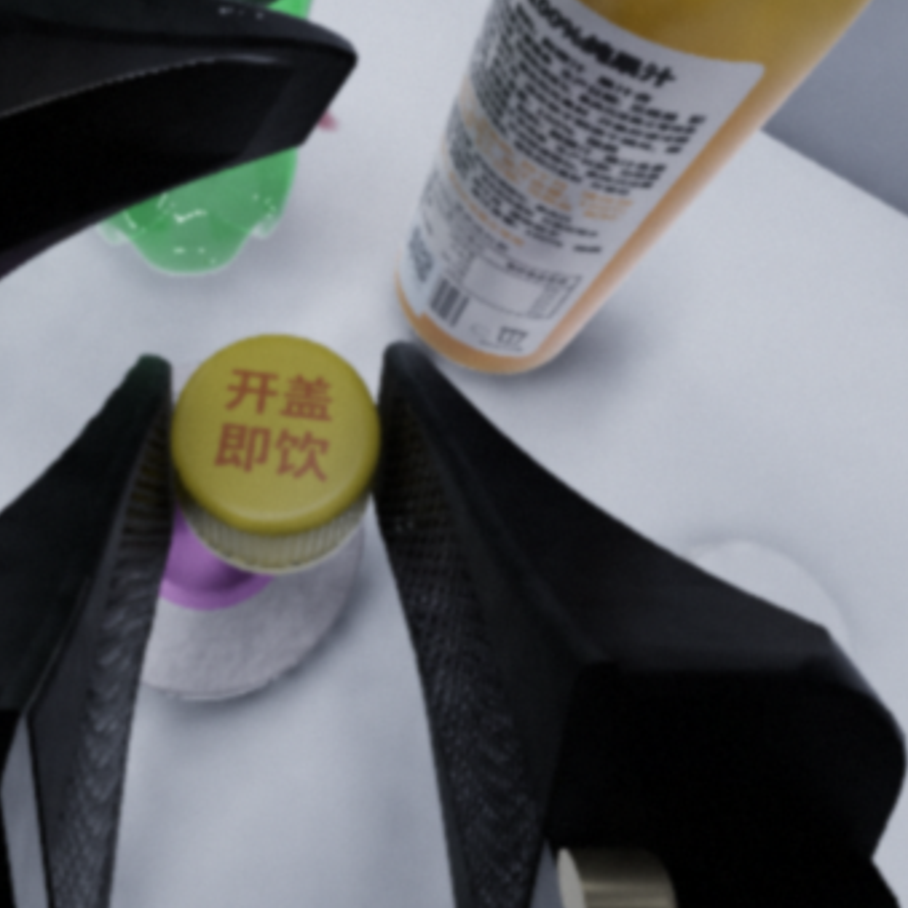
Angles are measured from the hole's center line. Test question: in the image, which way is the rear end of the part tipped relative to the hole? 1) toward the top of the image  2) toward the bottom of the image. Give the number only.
1
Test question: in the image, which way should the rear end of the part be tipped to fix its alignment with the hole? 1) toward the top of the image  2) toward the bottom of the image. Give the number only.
2
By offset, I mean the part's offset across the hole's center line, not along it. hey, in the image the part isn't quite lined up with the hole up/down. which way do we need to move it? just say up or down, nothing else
up
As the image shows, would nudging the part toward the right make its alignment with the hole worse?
Yes
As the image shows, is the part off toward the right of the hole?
Yes
